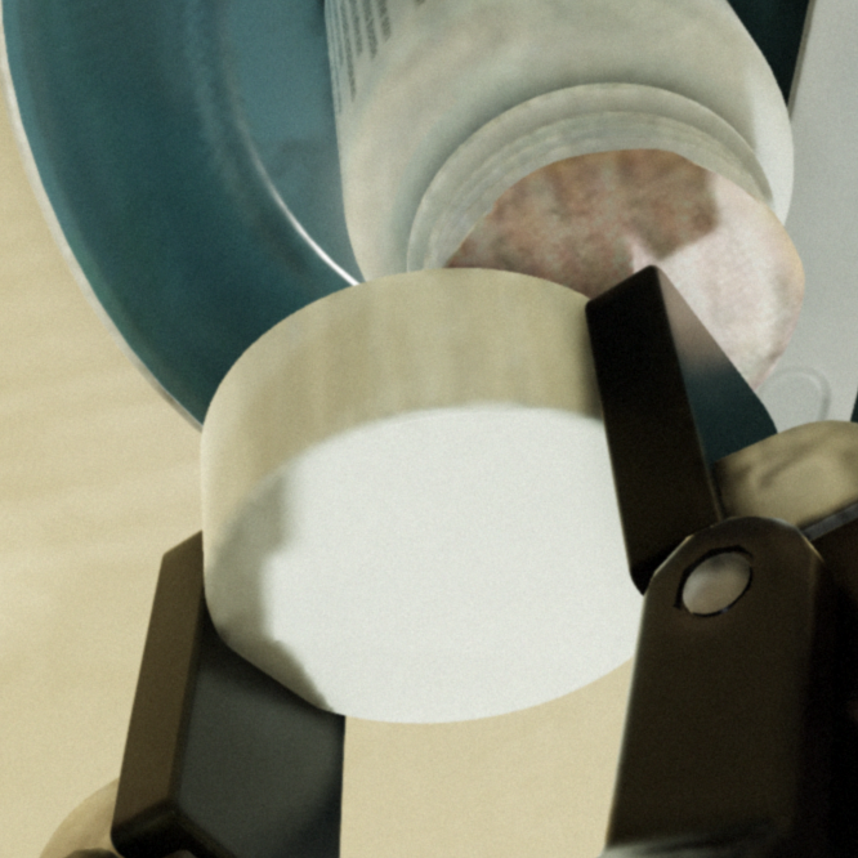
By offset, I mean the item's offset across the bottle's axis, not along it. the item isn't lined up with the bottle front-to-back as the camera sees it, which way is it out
back, away from the camera
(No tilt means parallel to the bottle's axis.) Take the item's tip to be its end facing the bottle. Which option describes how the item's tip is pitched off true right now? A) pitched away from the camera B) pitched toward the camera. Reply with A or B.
B
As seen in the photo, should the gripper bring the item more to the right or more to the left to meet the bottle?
It should bring it more to the right.
